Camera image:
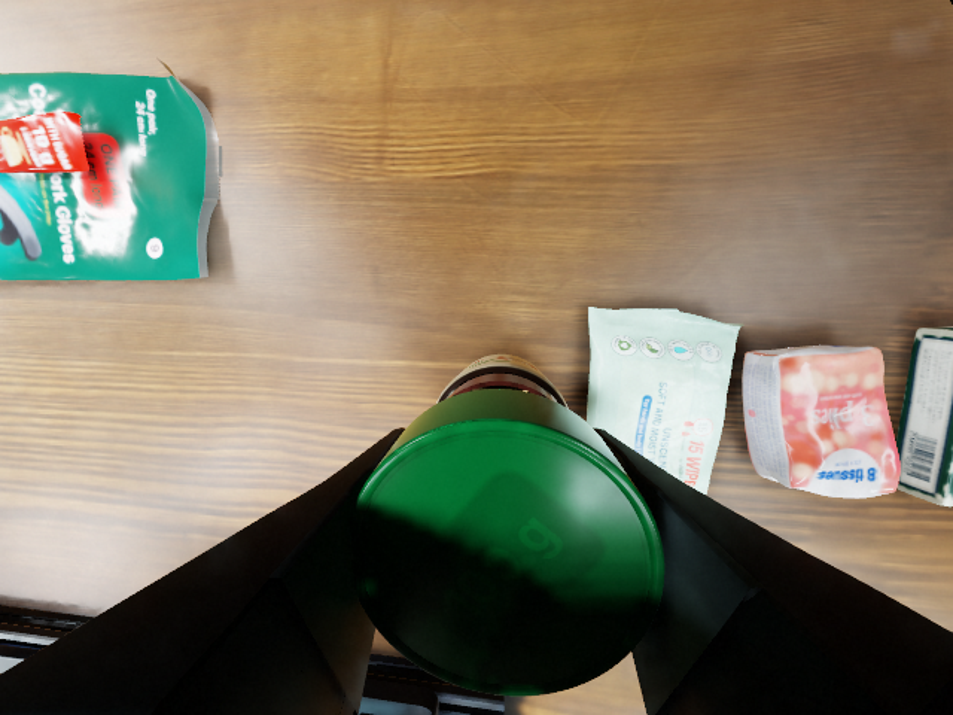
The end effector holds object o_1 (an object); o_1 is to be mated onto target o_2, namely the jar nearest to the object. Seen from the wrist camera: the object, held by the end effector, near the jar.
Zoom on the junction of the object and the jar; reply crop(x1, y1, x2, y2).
crop(340, 300, 680, 640)
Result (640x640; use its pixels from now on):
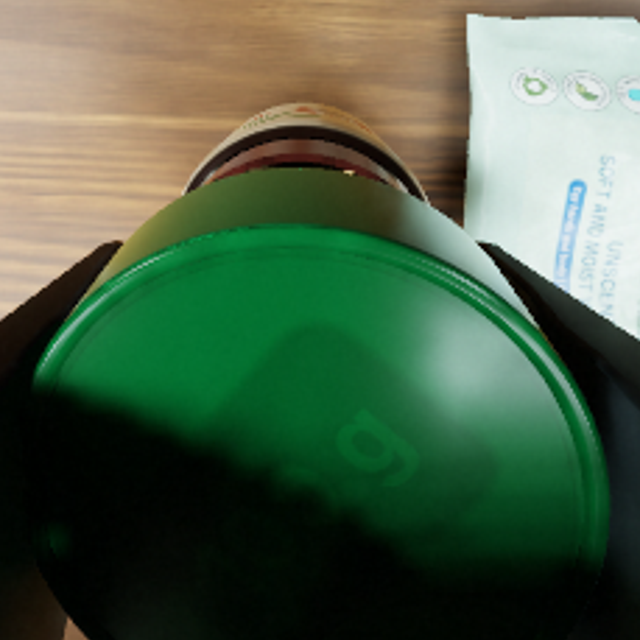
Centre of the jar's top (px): (299, 295)
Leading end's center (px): (299, 385)
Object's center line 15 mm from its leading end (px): (297, 468)
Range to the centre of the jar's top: 11.5 cm
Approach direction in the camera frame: [0.10, -0.10, 0.99]
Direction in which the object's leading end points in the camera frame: [0.10, -0.16, 0.98]
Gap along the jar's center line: 29.5 mm
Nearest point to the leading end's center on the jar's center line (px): (294, 383)

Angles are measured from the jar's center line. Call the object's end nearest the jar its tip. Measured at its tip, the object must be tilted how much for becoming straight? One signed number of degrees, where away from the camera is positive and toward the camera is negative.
+4°

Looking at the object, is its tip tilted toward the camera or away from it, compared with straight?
toward

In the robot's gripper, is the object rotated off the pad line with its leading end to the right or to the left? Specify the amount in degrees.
Right, 3 deg
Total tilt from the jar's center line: 4 deg
